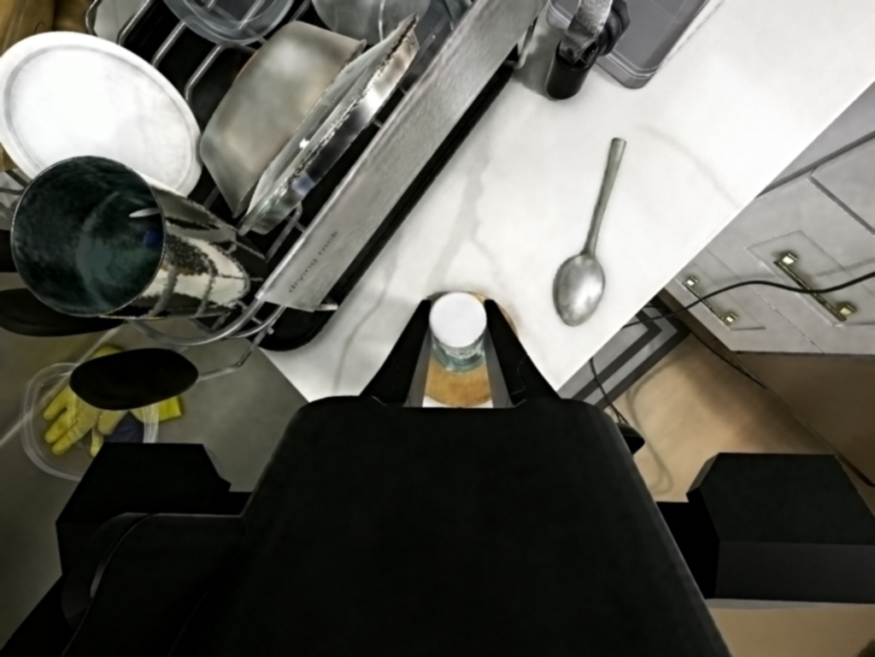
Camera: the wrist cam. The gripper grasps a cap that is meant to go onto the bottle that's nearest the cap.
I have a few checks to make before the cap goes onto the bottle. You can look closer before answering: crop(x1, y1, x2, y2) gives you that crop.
crop(390, 260, 520, 390)
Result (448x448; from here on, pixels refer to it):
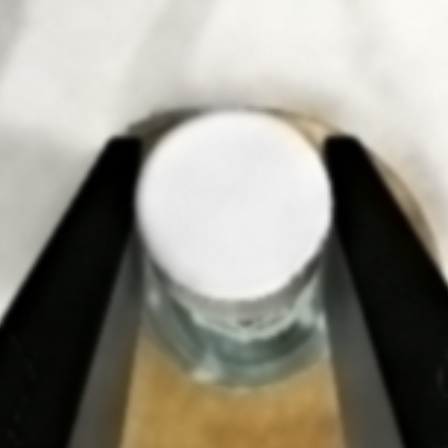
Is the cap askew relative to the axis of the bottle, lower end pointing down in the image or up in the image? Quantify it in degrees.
Down, 7°
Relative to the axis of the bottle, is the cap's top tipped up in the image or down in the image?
Up
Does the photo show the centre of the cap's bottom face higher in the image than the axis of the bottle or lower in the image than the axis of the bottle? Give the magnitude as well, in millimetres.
Higher, 5 mm
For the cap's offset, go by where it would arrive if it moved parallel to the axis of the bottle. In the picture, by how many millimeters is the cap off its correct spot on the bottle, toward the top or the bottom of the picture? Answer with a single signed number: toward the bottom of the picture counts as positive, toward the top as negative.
-5 mm
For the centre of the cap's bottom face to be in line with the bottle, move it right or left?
Right
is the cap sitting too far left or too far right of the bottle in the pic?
too far left
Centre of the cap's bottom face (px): (234, 233)
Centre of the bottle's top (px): (243, 272)
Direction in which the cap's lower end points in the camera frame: [0.07, 0.17, 0.98]
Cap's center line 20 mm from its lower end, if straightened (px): (231, 226)
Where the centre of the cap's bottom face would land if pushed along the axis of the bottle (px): (235, 234)
